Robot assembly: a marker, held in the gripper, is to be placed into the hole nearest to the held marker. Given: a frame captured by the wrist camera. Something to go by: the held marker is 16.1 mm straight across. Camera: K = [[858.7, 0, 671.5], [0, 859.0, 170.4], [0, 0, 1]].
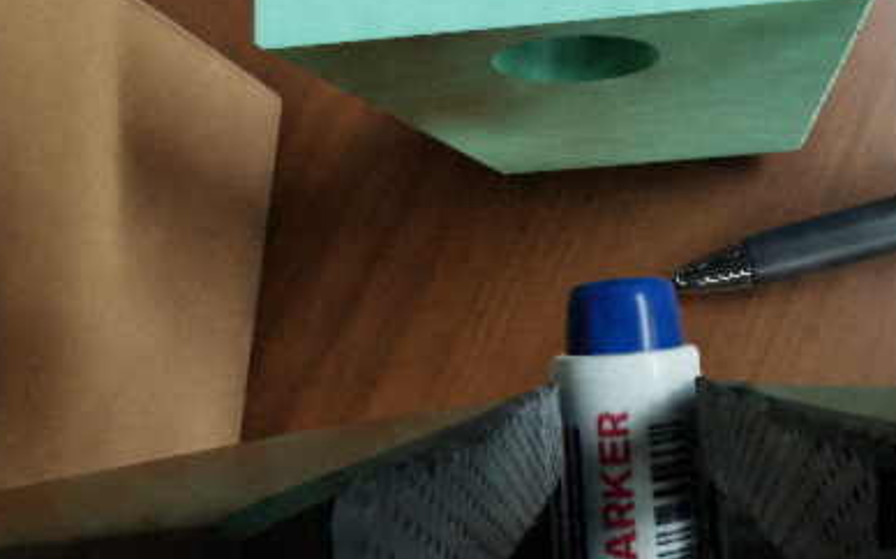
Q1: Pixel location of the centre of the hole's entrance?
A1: (577, 60)

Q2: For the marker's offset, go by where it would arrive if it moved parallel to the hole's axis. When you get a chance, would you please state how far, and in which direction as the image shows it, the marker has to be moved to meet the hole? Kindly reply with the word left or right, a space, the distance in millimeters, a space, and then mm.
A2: left 3.2 mm

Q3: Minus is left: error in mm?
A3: 3.2 mm

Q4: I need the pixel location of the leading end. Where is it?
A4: (619, 279)

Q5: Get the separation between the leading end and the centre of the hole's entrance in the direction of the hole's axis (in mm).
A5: 24.6

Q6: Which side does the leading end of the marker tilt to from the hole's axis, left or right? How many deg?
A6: 0.3 degrees left

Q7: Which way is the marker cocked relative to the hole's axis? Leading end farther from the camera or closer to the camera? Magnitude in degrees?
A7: 0.5 degrees farther

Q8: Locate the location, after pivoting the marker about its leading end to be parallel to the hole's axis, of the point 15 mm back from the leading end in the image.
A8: (628, 418)

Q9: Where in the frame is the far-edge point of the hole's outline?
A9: (579, 81)

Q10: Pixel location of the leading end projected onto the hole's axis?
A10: (590, 281)

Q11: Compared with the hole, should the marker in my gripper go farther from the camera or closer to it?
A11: It should go closer to the camera.

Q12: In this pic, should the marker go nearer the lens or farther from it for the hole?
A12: Nearer
